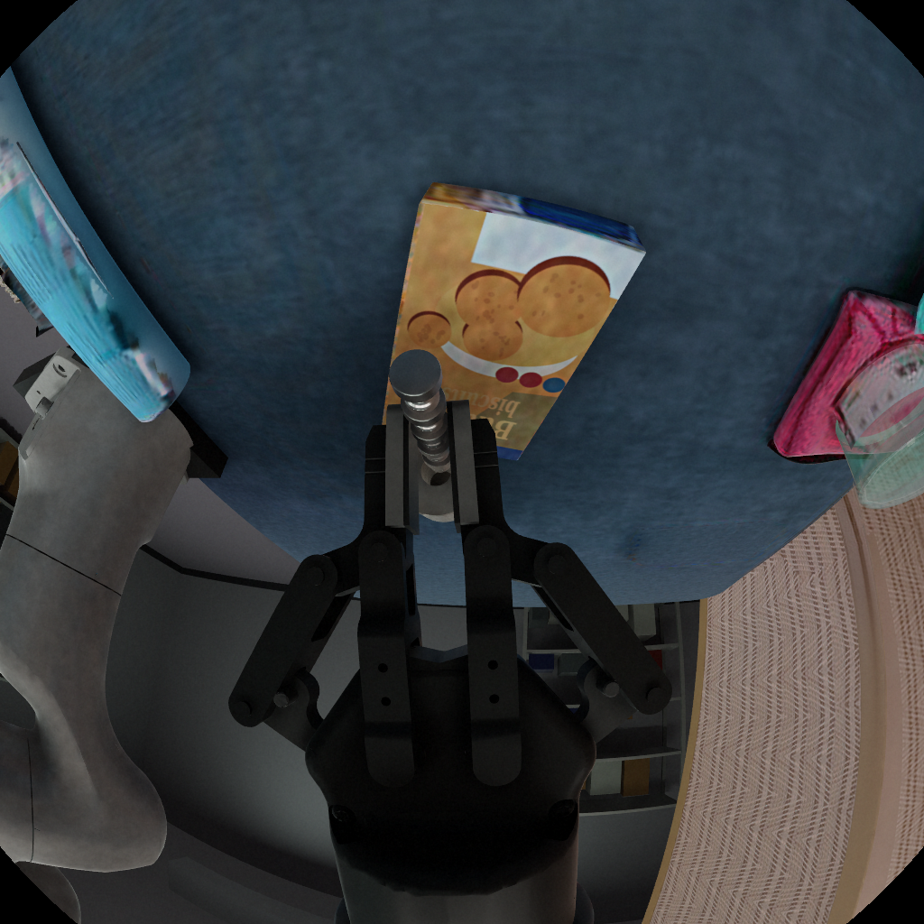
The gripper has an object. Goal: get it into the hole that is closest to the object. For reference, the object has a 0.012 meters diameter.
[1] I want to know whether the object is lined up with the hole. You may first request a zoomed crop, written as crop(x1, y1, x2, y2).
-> crop(380, 420, 480, 520)
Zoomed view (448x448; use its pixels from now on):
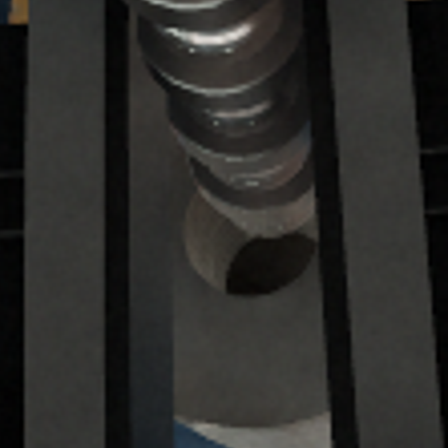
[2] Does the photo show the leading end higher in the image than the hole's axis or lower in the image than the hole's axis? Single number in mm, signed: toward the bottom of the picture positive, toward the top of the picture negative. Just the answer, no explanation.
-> -1
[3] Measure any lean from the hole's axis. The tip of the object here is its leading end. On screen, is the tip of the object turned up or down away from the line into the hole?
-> down
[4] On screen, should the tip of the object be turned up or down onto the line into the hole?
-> up
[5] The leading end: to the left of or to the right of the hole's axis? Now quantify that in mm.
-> right, 3 mm
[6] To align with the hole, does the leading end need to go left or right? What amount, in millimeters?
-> left, 3 mm
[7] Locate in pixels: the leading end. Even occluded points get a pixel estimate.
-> [271, 192]
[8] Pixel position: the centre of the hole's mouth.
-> [250, 229]
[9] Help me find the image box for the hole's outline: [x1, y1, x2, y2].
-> [183, 163, 318, 296]
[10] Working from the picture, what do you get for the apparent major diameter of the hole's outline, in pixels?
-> 136 px
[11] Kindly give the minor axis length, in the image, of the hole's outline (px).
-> 132 px
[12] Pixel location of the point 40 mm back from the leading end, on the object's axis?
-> [230, 51]
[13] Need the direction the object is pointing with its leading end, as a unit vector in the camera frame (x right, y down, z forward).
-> [0.02, 0.25, 0.97]
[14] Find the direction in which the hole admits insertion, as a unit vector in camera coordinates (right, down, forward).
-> [0.03, 0.20, 0.98]
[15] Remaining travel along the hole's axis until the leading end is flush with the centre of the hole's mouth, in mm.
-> Unclear from nearly end-on: roughly 4 to 24 mm. A look from the side would settle it.
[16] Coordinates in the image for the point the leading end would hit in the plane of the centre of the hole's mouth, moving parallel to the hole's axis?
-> [283, 220]
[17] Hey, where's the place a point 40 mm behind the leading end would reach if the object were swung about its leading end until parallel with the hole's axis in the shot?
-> [223, 80]
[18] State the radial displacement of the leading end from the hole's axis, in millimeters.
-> 3 mm
